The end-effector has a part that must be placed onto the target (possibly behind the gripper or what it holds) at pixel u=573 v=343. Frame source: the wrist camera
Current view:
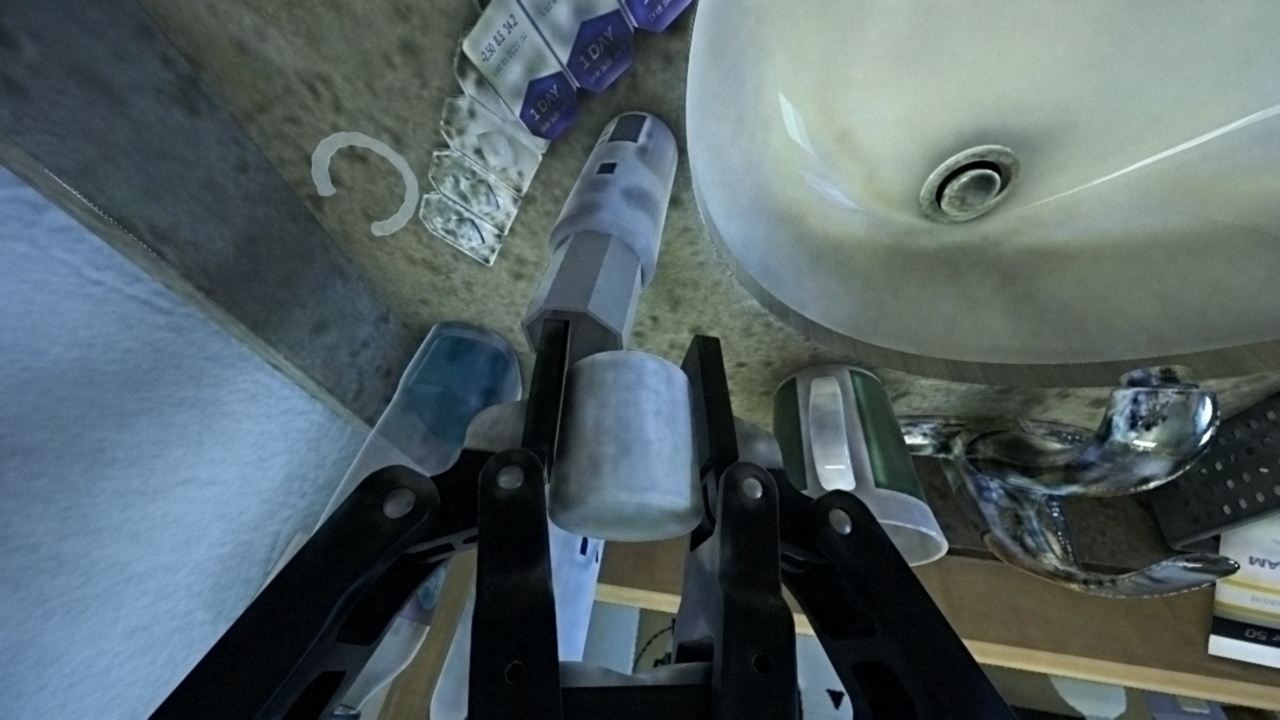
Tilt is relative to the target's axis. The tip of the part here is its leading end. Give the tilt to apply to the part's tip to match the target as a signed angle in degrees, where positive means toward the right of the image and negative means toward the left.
+9°
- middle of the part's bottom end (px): (626, 386)
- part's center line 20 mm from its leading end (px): (624, 454)
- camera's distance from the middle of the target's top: 11.3 cm
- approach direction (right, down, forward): [0.15, -0.77, 0.62]
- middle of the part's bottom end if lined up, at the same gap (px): (566, 365)
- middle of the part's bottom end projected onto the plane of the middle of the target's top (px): (631, 364)
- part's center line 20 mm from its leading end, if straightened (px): (612, 452)
